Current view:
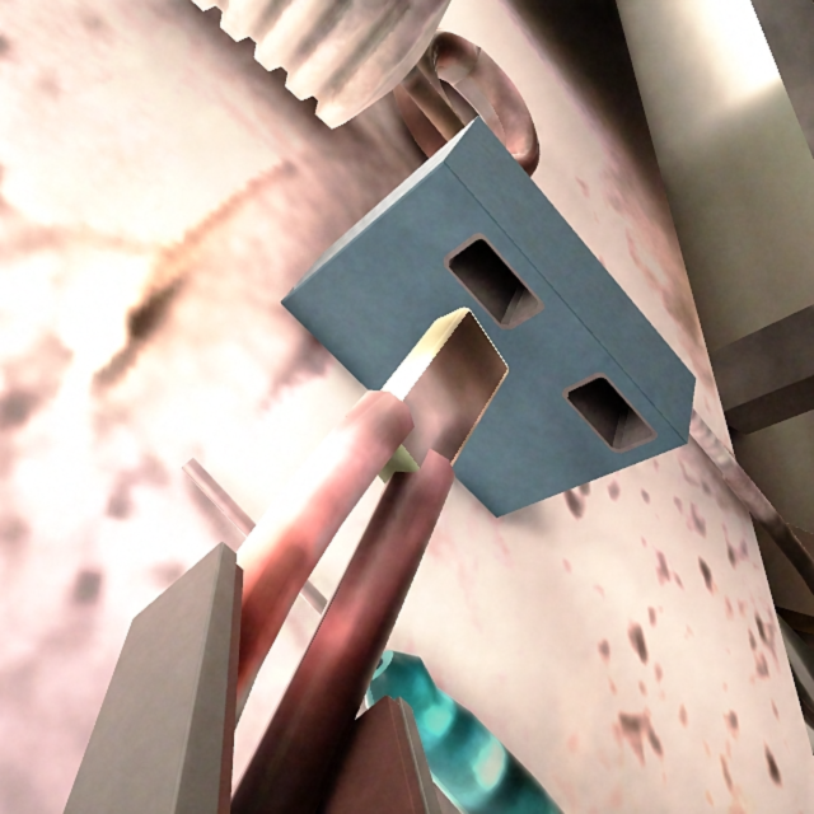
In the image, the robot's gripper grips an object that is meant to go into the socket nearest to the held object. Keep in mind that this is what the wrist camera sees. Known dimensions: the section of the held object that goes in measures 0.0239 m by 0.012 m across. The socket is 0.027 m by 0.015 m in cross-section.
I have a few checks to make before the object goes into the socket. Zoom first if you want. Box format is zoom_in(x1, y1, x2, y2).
zoom_in(240, 190, 700, 650)
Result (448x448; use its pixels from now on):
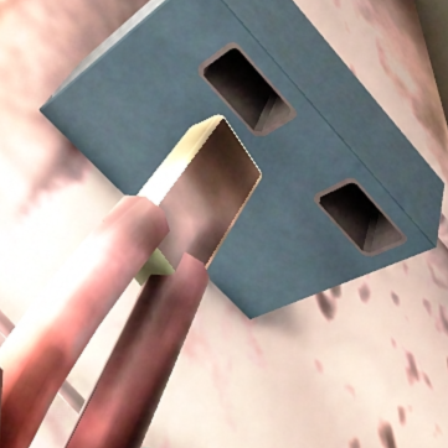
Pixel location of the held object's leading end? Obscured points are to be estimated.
(226, 146)
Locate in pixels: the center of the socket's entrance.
(246, 91)
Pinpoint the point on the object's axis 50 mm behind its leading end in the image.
(157, 271)
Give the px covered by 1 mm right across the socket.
3.3
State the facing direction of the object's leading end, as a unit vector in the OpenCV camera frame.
[0.37, -0.64, 0.68]
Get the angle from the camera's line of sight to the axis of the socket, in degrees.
34.5°
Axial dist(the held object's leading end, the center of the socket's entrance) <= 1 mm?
No
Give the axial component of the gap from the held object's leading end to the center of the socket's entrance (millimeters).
27.8 mm
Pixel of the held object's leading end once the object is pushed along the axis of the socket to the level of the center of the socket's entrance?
(252, 94)
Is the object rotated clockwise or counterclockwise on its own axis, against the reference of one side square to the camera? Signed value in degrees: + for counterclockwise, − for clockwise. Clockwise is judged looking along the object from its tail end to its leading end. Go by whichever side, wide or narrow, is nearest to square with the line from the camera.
-31.1
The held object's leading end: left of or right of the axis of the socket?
Right
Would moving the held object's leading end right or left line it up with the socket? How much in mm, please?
Left, 2.0 mm
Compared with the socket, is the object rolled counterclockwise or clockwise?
Clockwise
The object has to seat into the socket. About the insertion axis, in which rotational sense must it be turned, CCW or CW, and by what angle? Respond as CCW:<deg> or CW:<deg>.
CCW:6.8
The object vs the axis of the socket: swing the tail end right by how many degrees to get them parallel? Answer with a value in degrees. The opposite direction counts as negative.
1.3
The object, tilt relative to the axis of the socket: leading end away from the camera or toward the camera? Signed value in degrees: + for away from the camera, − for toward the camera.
-1.9
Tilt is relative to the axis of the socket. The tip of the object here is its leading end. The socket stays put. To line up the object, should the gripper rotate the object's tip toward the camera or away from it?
Rotate the tip 1.9° away from the camera.
